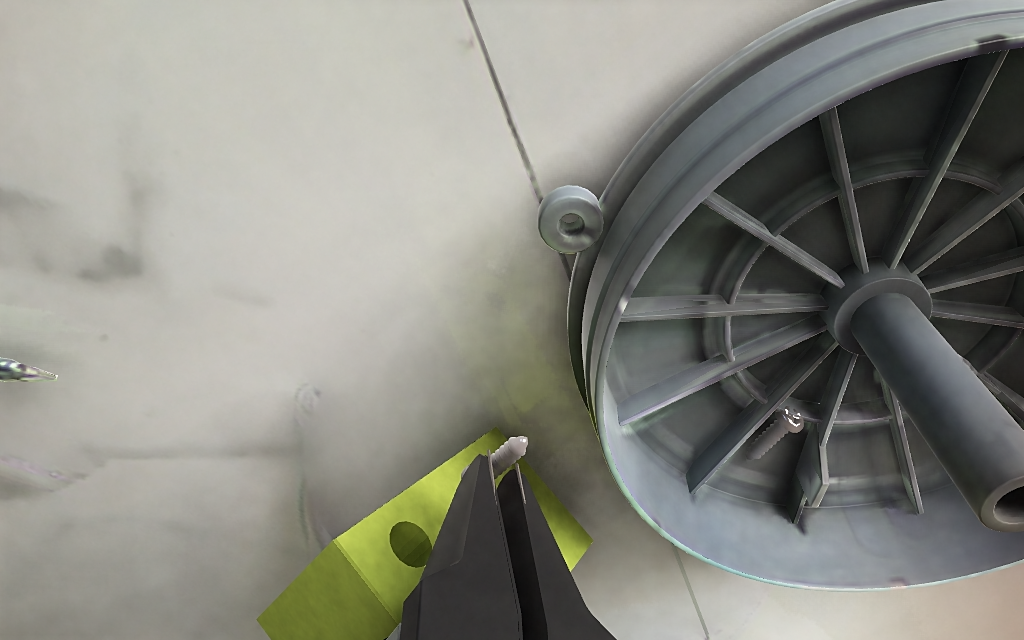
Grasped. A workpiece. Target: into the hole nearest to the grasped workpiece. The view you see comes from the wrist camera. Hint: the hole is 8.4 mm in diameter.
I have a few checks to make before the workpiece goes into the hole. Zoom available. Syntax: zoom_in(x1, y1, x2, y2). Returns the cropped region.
zoom_in(370, 360, 590, 580)
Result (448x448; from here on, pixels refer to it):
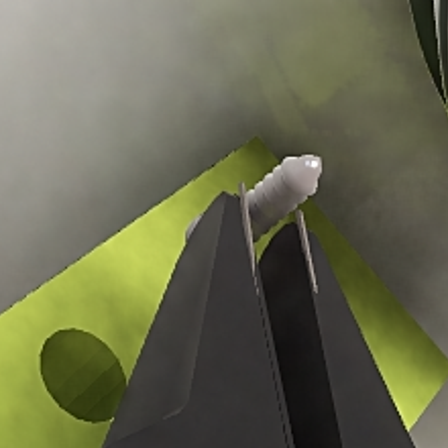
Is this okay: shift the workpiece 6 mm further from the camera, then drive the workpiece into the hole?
No. That move goes the wrong way. Tilt the workpiece's back end 4° further from the camera, pivoting on its leading end. Shift the workpiece 6 mm nearer to the camera. Then slide it straight in.
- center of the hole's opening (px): (83, 374)
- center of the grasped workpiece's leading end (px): (208, 255)
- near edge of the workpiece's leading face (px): (189, 273)
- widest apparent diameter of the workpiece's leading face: 74 px
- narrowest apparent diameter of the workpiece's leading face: 51 px
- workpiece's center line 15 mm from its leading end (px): (318, 159)
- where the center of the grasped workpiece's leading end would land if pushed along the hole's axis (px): (117, 340)
